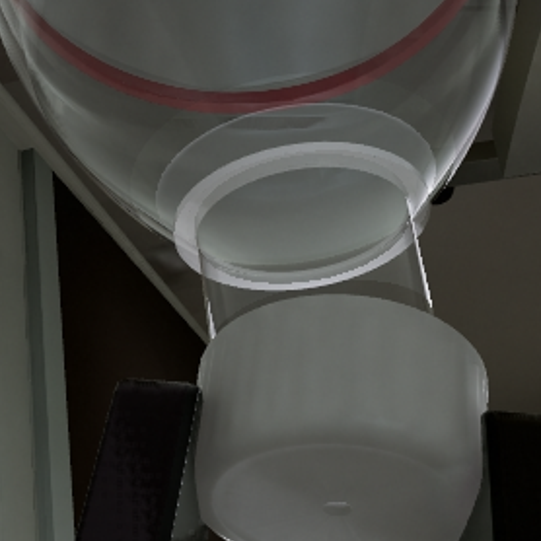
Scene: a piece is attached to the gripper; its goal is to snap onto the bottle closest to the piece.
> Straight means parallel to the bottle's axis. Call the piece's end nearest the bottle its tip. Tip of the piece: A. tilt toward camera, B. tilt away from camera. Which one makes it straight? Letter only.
A
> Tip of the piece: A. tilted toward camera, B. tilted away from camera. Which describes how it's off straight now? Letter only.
B
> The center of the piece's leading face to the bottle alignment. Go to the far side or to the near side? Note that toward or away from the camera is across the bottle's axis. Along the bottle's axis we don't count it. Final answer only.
far side
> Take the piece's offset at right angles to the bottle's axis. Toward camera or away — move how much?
7 mm away from the camera.
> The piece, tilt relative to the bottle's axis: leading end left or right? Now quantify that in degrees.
right, 11°
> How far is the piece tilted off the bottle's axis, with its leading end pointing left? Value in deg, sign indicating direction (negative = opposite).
-11
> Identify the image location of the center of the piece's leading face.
(343,389)
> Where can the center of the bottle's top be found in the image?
(305,231)
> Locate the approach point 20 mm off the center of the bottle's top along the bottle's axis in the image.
(334,397)
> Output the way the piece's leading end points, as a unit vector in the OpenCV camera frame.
[0.02, -0.81, 0.58]
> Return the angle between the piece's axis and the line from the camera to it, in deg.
55°
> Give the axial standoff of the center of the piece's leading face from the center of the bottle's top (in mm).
22 mm
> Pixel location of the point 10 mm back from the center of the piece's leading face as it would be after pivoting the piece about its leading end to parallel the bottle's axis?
(361,489)
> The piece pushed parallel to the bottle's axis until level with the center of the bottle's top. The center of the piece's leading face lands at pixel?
(309,195)
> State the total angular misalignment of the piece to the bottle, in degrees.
19°
